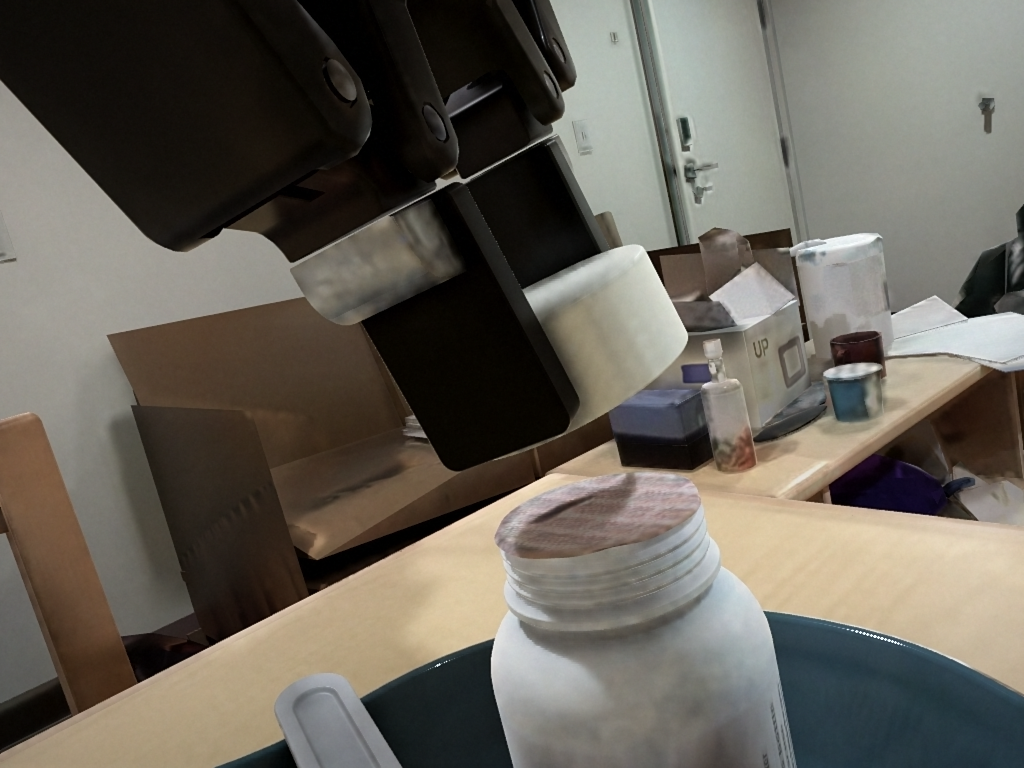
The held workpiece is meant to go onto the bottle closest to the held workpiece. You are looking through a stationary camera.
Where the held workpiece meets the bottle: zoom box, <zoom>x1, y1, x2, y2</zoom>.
<zoom>400, 230, 790, 620</zoom>
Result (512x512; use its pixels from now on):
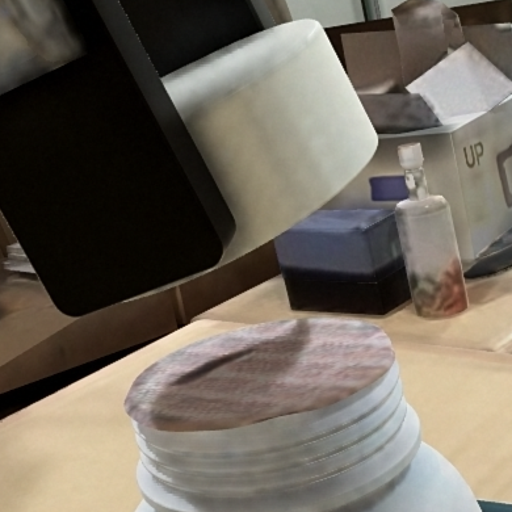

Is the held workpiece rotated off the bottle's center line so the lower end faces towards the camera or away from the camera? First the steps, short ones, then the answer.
If it were straight, the held workpiece would be seen about 78° from end-on
It's seen about 76° from end-on
Its upper end leans 78 - 76 = 2° towards the camera, so its lower end points away from the camera
So: away

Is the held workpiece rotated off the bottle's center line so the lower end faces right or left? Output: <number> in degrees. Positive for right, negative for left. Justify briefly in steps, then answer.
Lower end at (222, 213)
10 mm back along its center line: (186, 146)
If it were straight, that would be at (205, 138)
The difference has a component of 20.4 px left
At about 7.83 px/mm, that's 20.4 / 7.83 = 2.6 mm
Its upper end leans asin(2.6 / 10) = 15° that way, so its lower end points right
So: 15

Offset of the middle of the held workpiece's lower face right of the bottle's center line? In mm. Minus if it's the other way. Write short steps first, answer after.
Lower end at (222, 213), bottle at (259, 367)
Gap along the axis ≈ 21.6 mm
Pushed straight on, it lands at (256, 367)
Its miss has a component of 3.0 px left
Scale that way ≈ 7.52 px/mm
Offset = 3.0 / 7.52 = 0.4 mm
So: -0.4

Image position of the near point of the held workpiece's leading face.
(234, 260)

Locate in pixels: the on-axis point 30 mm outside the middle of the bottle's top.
(211, 149)

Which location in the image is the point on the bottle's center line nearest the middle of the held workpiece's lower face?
(225, 212)
